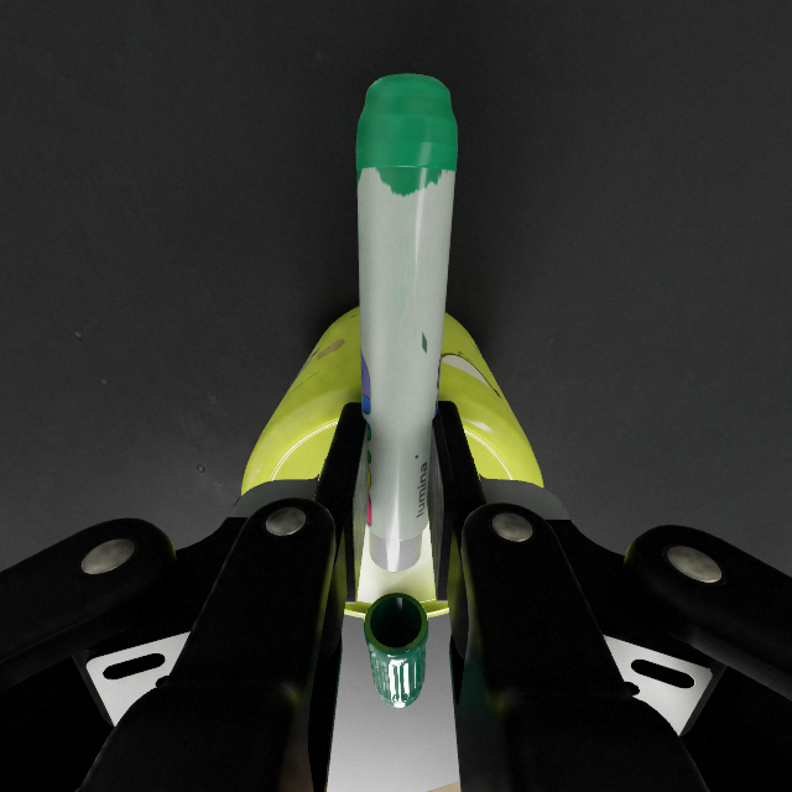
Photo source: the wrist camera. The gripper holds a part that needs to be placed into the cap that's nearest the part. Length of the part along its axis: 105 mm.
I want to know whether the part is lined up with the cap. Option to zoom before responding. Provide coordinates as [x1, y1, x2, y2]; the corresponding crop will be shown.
[270, 350, 620, 700]
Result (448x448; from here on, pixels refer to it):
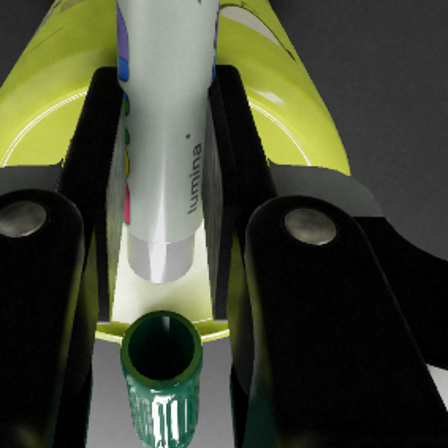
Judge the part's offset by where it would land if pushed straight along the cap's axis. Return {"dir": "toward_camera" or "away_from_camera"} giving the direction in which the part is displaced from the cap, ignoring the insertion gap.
{"dir": "away_from_camera"}
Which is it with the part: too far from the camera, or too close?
Too far from the camera, 1.7 mm.
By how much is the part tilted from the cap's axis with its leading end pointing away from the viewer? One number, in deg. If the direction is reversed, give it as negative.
0
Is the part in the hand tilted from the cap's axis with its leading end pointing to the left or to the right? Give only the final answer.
left
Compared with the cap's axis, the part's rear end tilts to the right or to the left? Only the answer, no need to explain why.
right
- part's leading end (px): (159, 281)
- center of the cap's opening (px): (161, 346)
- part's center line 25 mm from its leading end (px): (161, 187)
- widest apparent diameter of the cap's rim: 67 px
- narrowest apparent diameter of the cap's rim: 63 px
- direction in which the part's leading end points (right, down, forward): [-0.02, 0.90, 0.43]
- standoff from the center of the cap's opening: 18.8 mm
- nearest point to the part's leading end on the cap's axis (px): (157, 288)
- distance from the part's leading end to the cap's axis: 1.7 mm
